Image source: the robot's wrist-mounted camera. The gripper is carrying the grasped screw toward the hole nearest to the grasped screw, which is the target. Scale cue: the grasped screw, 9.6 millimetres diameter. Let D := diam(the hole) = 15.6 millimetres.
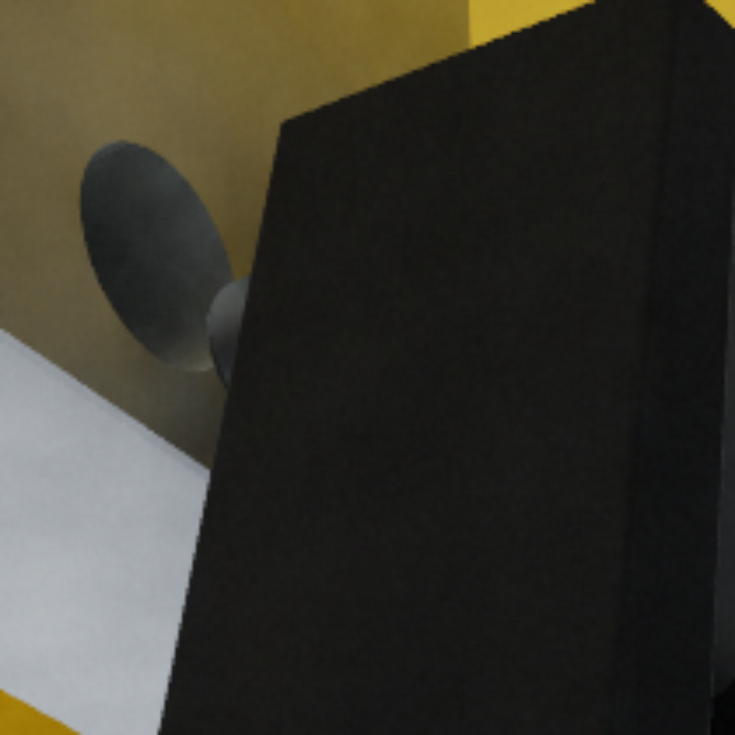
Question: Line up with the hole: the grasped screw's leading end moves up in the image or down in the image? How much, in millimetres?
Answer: 8.2 mm up
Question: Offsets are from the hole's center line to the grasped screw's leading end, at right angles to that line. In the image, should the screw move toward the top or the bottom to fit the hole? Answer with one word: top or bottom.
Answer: top
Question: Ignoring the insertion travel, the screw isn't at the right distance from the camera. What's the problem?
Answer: It's too far from the camera.
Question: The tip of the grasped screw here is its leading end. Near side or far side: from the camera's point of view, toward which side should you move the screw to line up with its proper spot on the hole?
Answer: Near side
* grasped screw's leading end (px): [253, 356]
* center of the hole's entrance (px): [160, 255]
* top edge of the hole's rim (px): [110, 142]
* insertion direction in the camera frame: [-0.81, 0.37, 0.45]
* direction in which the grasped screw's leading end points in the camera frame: [-0.77, 0.37, 0.51]
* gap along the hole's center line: 2.4 mm
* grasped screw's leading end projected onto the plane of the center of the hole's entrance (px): [223, 369]
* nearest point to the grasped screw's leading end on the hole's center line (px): [190, 241]
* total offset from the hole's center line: 8.3 mm
